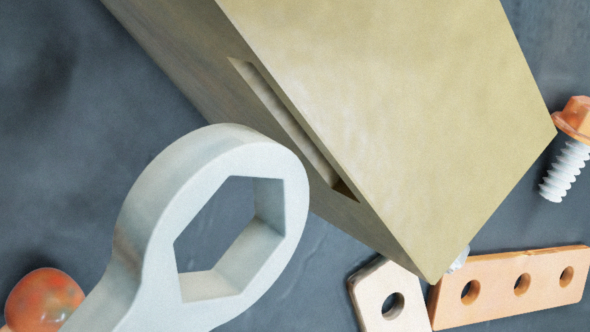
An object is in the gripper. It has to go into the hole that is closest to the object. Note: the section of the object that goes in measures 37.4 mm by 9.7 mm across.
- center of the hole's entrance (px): (296, 133)
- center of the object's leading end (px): (282, 149)
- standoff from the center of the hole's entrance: 0.40 cm
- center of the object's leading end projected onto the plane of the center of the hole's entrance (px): (296, 134)
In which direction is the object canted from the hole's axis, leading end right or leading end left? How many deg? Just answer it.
5° left
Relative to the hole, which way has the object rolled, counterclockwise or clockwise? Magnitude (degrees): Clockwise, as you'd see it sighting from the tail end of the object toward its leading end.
18° clockwise
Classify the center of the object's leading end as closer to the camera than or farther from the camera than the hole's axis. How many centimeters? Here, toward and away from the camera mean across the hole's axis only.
0.05 cm farther
